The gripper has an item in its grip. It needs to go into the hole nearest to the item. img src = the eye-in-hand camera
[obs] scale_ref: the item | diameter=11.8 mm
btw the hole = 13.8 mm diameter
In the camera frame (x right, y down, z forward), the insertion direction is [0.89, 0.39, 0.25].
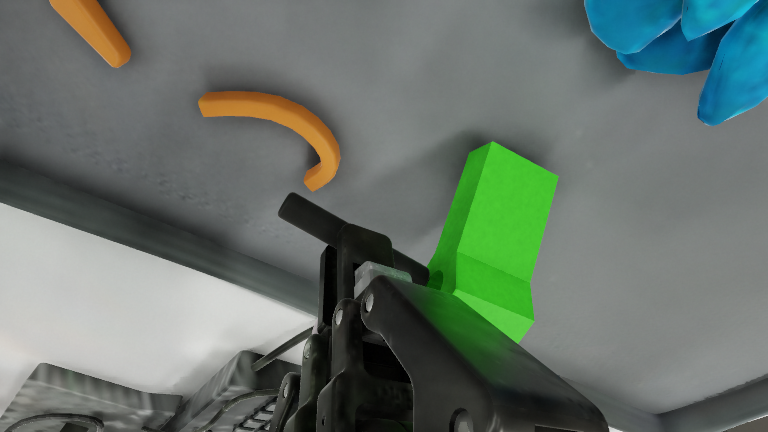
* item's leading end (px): [423, 281]
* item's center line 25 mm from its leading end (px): [374, 253]
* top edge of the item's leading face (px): [430, 269]
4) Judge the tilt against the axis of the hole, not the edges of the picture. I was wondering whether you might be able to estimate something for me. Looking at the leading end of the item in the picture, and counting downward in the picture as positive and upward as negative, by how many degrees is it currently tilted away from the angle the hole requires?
+6.6°
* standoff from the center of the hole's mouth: 2.3 mm
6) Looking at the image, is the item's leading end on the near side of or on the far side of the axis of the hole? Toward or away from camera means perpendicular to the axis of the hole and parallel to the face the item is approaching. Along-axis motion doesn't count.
far side
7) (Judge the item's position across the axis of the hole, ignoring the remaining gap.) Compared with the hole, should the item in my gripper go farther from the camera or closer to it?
It should go closer to the camera.
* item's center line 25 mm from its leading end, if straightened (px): [372, 260]
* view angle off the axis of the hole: 65.0°
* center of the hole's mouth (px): [434, 285]
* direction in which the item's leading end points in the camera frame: [0.85, 0.49, 0.20]
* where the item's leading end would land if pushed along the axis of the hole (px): [428, 283]
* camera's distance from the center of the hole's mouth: 16.9 cm
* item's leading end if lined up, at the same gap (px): [429, 283]
